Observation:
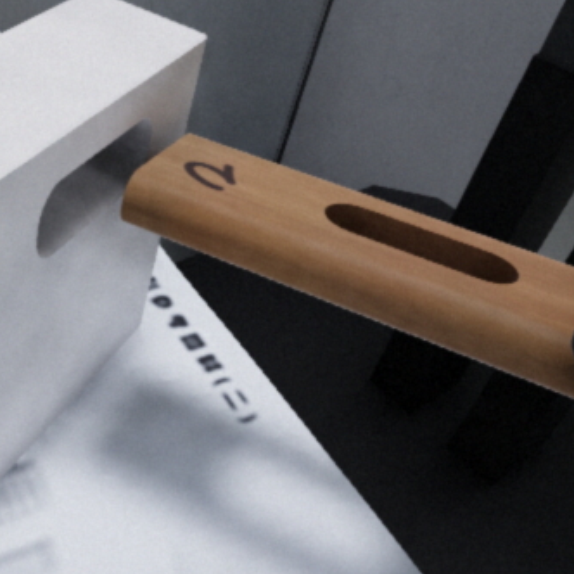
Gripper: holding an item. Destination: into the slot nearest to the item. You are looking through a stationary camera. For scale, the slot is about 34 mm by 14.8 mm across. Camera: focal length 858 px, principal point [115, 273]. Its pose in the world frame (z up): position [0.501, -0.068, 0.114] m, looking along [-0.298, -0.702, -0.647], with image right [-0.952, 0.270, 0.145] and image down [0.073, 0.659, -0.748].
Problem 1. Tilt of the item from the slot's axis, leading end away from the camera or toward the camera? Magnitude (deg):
toward, 1°

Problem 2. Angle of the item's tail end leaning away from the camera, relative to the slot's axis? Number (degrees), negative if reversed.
+1

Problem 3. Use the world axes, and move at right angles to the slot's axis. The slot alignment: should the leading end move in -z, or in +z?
+z

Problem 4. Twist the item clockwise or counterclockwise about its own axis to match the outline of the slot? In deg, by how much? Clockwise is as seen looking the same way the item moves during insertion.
counterclockwise, 8°

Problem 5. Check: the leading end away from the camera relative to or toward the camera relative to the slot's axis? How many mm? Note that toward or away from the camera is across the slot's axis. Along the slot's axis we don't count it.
away, 12.4 mm

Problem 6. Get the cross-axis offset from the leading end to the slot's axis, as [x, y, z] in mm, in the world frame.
[10.0, 9.1, 2.6]

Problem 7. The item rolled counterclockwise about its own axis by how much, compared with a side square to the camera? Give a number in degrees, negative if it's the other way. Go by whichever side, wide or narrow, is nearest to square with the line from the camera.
+26

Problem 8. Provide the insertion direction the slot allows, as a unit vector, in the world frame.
[0.67, -0.74, 0.00]
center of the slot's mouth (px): [98, 185]
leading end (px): [158, 175]
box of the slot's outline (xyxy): [36, 119, 151, 257]
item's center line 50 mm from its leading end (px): [442, 280]
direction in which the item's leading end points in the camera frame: [-0.88, -0.37, 0.31]
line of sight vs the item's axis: 72°
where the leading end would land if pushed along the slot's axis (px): [137, 165]
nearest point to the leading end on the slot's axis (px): [120, 196]
